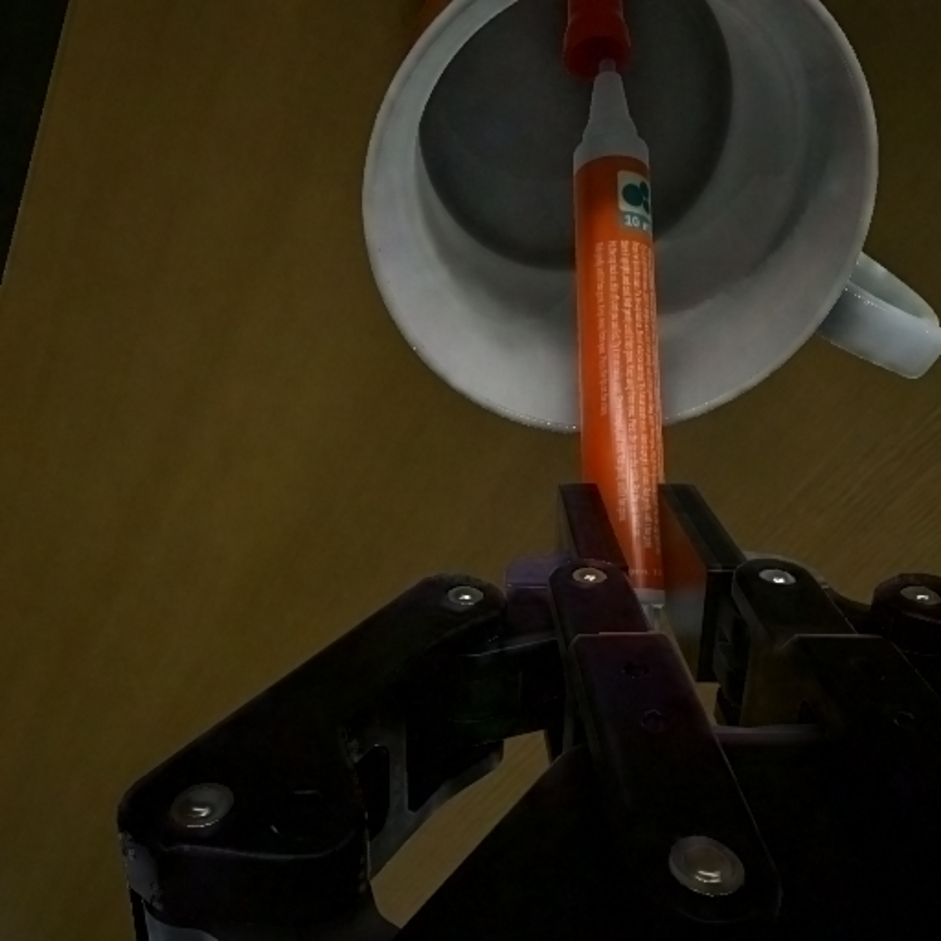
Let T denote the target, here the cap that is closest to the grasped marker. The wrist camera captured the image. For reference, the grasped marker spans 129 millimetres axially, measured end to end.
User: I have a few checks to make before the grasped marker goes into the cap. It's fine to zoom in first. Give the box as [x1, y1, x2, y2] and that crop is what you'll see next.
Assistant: [510, 30, 700, 220]
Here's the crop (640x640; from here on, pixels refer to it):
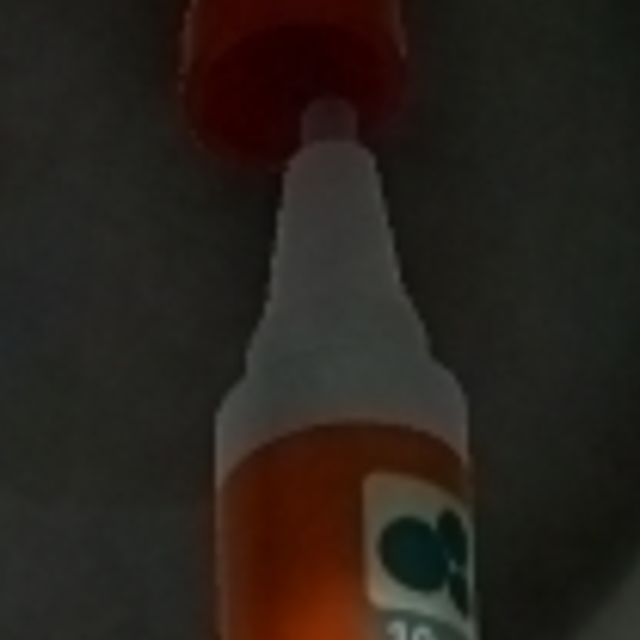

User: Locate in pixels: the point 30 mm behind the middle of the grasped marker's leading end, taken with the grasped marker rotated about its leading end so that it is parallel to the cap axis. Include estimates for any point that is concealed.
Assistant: [343, 491]

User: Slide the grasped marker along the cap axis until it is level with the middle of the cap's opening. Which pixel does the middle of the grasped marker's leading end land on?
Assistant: [327, 105]

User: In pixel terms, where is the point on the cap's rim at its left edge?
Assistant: [199, 103]

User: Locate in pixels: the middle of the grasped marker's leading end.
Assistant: [327, 106]

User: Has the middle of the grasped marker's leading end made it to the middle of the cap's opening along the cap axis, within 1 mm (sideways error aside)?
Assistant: yes

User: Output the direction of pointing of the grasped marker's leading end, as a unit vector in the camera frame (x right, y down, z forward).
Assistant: [0.01, -0.97, 0.25]

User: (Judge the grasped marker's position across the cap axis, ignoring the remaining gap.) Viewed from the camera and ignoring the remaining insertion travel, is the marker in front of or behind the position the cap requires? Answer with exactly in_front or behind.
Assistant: behind

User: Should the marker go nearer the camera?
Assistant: Yes

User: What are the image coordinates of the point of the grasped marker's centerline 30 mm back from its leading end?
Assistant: [342, 490]

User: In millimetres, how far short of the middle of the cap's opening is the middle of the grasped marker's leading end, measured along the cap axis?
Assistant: 0.1 mm

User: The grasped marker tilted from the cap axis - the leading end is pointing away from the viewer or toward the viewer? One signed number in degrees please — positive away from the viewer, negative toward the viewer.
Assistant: 0

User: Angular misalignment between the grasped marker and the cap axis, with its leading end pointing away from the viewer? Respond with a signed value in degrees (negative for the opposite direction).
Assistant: 0

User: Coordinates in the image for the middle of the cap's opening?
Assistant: [293, 92]
